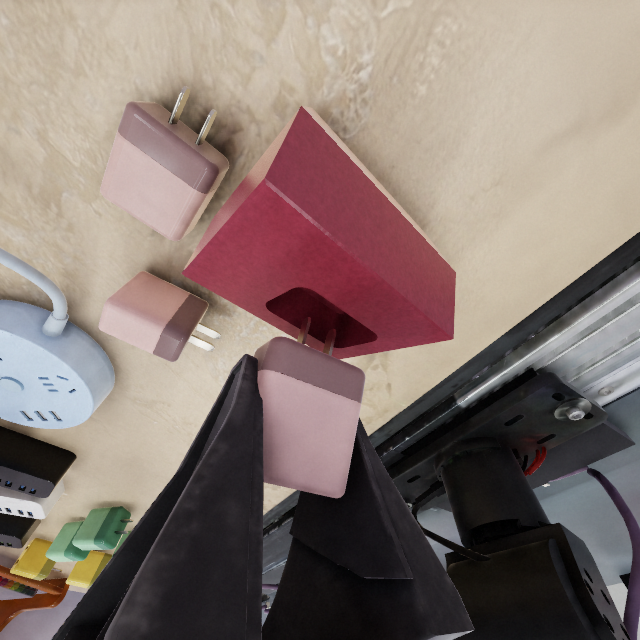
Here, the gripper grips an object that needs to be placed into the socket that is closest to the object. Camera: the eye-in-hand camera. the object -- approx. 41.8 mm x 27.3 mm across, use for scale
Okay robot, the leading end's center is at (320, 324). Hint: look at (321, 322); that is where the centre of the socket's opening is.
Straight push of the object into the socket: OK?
No. Twist the object 10.8° clockwise, as seen from its tail end. Then guide it straight in.

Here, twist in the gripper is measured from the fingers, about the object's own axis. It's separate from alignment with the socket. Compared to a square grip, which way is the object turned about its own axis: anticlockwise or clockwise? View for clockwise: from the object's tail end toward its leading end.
Anticlockwise

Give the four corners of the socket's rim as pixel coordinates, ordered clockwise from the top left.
(259, 305), (303, 283), (383, 339), (334, 349)

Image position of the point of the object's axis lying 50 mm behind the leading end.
(289, 447)

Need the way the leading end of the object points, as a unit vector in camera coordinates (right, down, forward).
[0.22, -0.87, 0.44]

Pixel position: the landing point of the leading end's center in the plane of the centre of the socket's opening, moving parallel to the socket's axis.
(320, 321)
